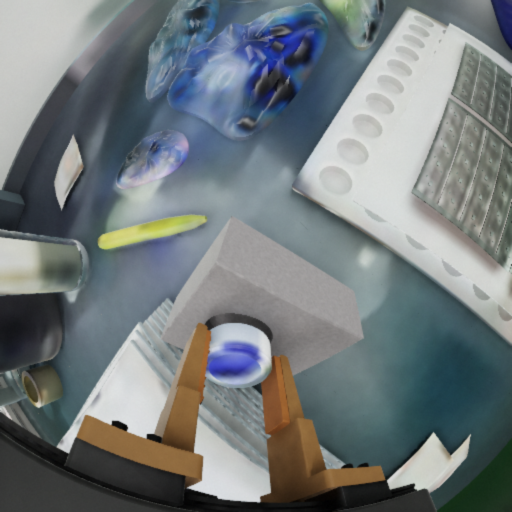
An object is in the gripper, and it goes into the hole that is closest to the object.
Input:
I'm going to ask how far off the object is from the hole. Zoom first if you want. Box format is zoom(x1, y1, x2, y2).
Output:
zoom(180, 280, 300, 400)
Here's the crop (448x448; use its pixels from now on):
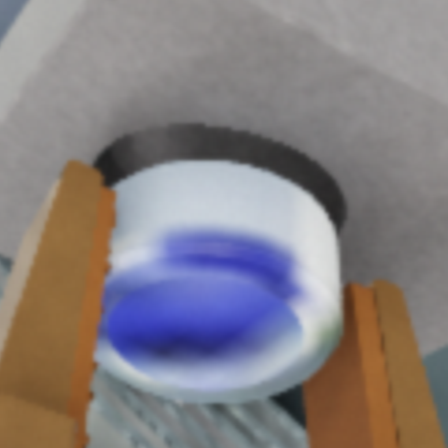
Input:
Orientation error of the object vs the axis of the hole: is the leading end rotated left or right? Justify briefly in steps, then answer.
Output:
Leading end at (210, 250)
10 mm back along its center line: (206, 314)
If it were straight, that would be at (198, 322)
The difference has a component of 7.0 px right
At about 8.62 px/mm, that's 7.0 / 8.62 = 0.8 mm
Its rear end leans asin(0.8 / 10) = 5° that way, so its leading end points left
So: Left
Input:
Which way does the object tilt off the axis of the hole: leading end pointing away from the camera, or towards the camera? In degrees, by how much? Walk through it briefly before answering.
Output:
Leading end at (210, 250)
10 mm back along its center line: (206, 314)
If it were straight, that would be at (198, 322)
The difference has a component of 7.5 px towards the camera
At about 3.55 px/mm, that's 7.5 / 3.55 = 2.1 mm
Its rear end leans asin(2.1 / 10) = 12° that way, so its leading end points away from the camera
So: Away, 12°
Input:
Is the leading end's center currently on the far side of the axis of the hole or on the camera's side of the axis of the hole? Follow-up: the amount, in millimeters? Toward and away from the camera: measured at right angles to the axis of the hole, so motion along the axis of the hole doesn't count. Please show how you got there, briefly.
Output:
Leading end at (210, 250), hole at (217, 203)
Gap along the axis ≈ 6.9 mm
Pushed straight in, it lands at (218, 204)
Its miss has a component of 1.3 px away from the camera
Scale that way ≈ 4.12 px/mm
Offset = 1.3 / 4.12 = 0.3 mm
So: Far side, 0.3 mm
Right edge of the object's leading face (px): (334, 262)
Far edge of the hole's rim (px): (206, 263)
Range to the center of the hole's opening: 12.3 cm
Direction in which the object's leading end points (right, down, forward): [-0.01, -0.47, 0.88]
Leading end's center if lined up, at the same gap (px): (209, 249)
